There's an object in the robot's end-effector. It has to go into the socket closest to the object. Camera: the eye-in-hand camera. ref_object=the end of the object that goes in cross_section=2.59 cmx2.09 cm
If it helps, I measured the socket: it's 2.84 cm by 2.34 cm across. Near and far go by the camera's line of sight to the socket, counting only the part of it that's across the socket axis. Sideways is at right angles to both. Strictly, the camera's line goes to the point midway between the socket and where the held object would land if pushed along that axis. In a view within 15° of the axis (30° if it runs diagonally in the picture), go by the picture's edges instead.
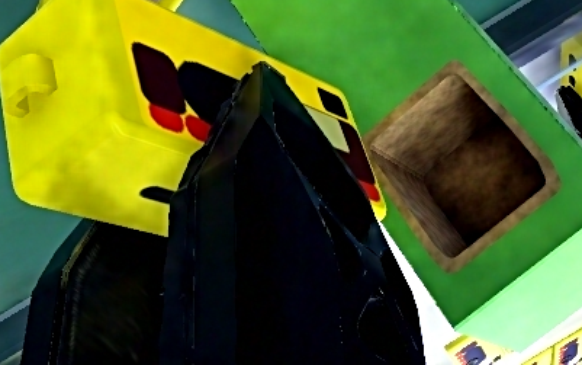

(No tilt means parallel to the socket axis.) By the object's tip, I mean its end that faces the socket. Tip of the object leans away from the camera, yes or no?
No
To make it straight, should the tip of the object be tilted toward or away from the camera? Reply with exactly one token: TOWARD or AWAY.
AWAY
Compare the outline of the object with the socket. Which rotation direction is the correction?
Counterclockwise
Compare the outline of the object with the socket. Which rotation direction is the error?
Clockwise
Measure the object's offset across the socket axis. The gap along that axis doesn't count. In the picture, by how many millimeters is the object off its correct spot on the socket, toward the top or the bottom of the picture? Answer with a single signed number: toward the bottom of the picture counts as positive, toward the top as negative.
+14.0 mm
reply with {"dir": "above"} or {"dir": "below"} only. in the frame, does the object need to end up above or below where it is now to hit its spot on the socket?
{"dir": "above"}
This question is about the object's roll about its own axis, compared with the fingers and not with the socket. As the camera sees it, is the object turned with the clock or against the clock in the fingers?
against
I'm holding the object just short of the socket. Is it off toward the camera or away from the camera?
It's off away from the camera.
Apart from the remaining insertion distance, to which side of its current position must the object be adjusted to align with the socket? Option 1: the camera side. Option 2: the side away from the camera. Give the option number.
1
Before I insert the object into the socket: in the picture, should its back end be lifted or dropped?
Lifted
